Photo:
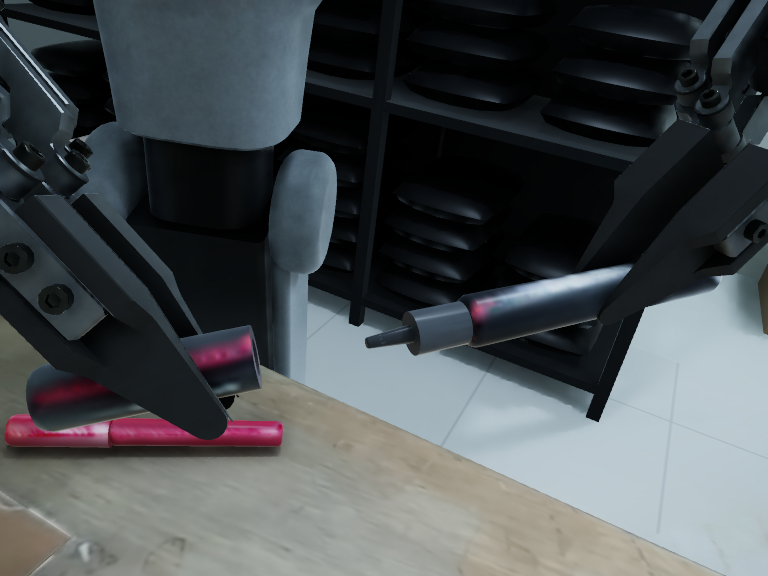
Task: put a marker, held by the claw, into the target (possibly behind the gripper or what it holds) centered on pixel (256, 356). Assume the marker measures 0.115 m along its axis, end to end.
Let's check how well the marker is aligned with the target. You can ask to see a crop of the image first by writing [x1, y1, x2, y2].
[130, 160, 490, 520]
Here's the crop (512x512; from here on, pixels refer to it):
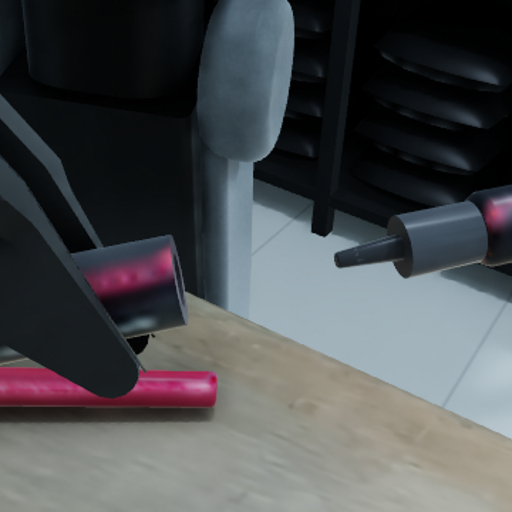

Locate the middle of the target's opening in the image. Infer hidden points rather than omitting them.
(179, 280)

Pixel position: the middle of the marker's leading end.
(336, 260)

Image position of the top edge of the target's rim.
(174, 252)

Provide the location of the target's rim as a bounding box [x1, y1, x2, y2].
[173, 253, 184, 306]

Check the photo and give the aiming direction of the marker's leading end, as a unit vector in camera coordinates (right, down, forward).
[-0.93, 0.17, -0.33]

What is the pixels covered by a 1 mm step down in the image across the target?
6.0

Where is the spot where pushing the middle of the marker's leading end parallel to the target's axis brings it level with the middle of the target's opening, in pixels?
(184, 291)

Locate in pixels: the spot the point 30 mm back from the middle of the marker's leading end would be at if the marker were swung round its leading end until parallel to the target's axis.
(496, 228)

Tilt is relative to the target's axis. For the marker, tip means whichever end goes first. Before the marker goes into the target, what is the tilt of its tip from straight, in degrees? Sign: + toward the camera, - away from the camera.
+11°

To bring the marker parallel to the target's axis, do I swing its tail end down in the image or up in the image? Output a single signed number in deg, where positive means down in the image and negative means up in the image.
1

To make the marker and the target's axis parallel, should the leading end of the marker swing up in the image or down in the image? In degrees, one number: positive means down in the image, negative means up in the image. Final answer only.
-1

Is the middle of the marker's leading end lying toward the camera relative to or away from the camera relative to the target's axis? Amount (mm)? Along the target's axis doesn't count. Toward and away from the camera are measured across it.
Unclear from this view: somewhere between 1 mm toward and 11 mm away. A closer look or another angle would help.
